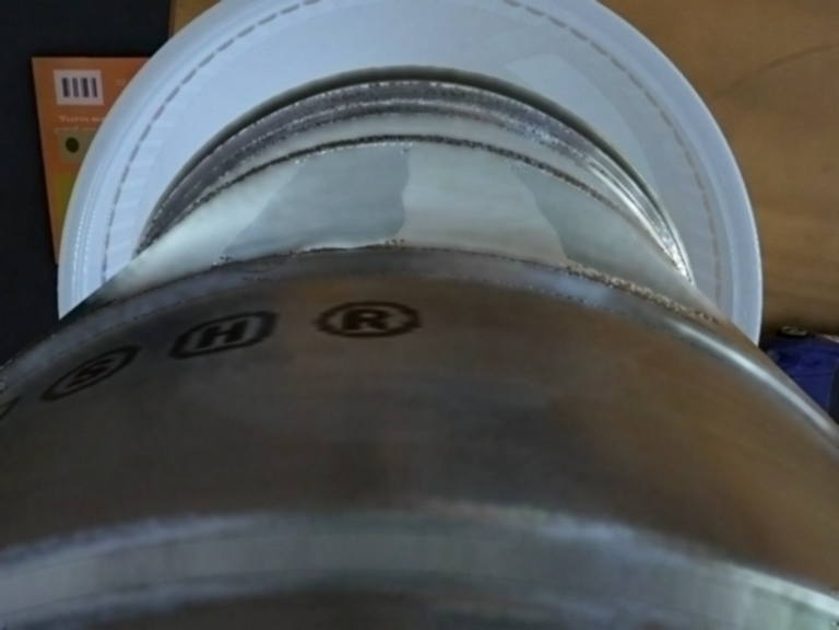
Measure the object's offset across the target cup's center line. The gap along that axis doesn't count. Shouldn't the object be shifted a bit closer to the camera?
Yes
